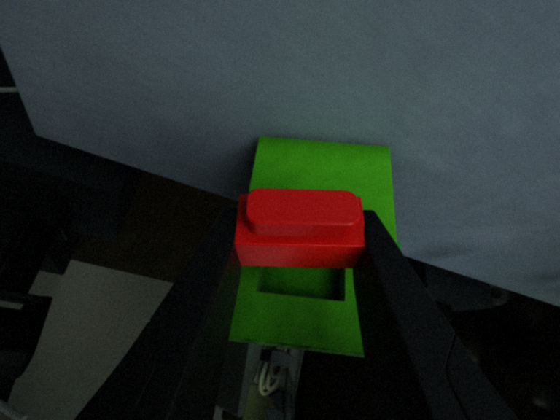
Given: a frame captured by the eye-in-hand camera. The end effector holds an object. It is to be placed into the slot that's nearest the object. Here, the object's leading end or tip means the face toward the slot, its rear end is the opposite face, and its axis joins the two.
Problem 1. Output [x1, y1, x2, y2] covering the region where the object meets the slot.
[230, 140, 440, 350]
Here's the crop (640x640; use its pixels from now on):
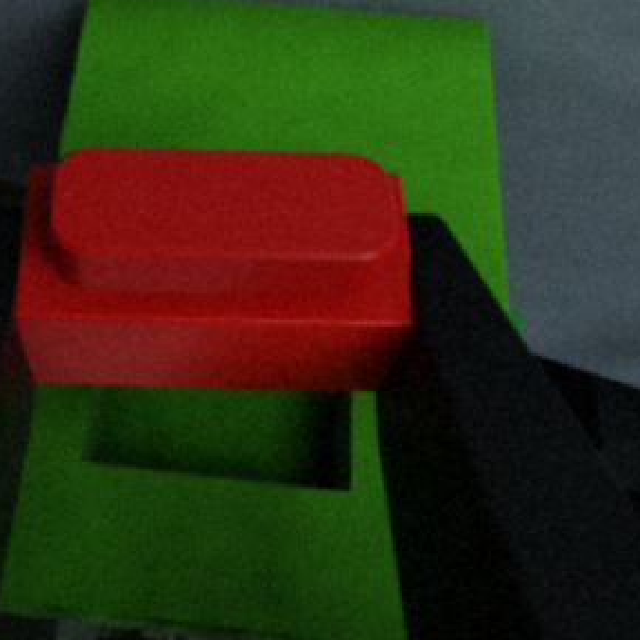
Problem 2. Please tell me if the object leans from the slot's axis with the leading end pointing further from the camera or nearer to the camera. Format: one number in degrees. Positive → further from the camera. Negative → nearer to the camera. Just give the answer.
-3.4
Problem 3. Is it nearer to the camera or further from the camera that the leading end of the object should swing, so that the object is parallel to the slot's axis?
Further
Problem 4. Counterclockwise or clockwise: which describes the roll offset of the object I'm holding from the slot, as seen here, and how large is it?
Counterclockwise, 4.8°.
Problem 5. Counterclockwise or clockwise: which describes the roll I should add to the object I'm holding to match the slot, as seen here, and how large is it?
Clockwise, 4.8°.
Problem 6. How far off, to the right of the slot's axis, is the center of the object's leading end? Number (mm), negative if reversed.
-4
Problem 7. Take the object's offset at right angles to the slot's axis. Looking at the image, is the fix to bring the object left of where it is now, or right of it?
The fix is to bring it right.
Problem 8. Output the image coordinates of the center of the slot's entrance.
x=220, y=413
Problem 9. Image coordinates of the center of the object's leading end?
x=203, y=317
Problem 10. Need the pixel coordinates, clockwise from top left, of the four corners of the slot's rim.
x=99, y=340, x=352, y=367, x=351, y=492, x=81, y=461
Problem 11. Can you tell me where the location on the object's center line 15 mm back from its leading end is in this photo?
x=212, y=243
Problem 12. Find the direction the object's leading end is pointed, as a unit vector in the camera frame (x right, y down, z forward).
[0.00, 0.51, 0.86]
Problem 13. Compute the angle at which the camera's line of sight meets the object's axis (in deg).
24.4
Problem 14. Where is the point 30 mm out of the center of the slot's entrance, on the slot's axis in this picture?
x=237, y=335
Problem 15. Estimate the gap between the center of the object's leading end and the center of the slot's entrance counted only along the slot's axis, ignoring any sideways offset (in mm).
34
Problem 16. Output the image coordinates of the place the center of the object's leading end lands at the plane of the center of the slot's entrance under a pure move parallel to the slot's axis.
x=193, y=408
